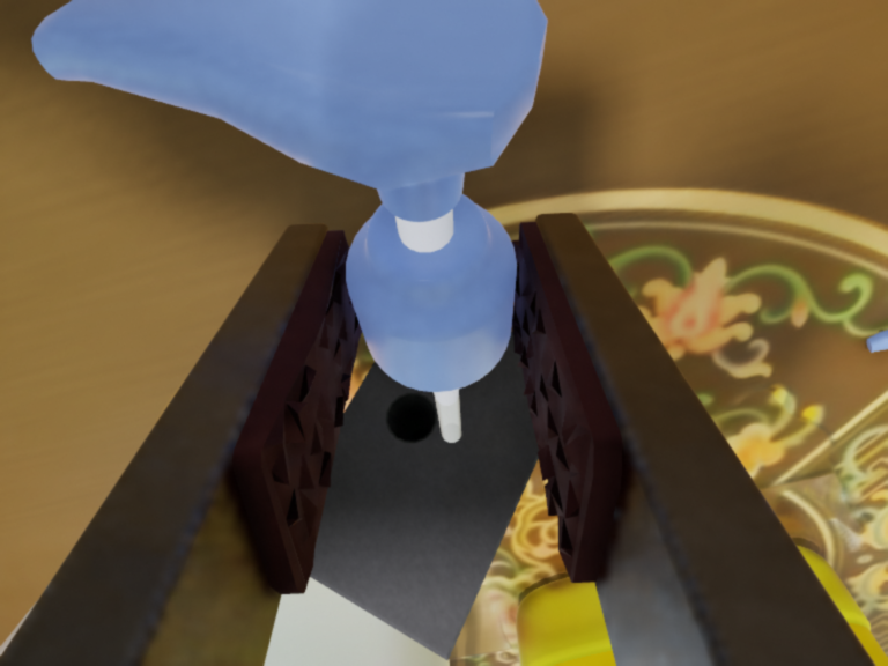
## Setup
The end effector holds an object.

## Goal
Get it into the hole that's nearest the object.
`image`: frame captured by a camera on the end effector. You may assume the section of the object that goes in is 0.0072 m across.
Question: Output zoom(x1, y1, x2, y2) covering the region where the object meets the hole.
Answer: zoom(390, 360, 600, 570)
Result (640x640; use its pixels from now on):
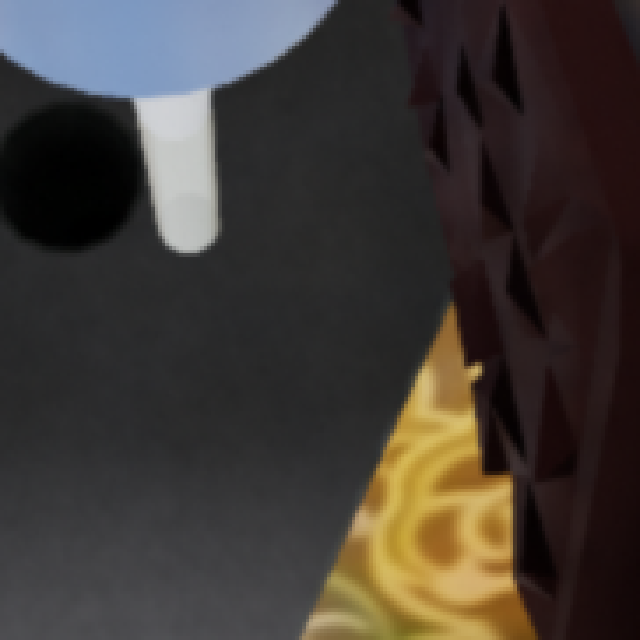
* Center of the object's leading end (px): [188, 223]
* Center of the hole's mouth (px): [66, 175]
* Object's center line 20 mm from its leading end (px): [178, 142]
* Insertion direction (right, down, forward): [0.04, 0.40, 0.91]
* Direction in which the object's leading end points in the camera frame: [0.05, 0.43, 0.90]
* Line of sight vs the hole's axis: 16 degrees
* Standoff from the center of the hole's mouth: 4 mm
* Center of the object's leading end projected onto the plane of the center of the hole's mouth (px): [190, 233]
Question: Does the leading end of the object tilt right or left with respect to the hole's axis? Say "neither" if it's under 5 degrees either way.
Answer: neither
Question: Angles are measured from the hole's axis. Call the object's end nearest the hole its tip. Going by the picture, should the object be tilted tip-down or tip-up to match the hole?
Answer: tip-up
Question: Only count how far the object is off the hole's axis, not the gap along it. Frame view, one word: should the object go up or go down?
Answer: up
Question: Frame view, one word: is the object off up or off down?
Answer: down
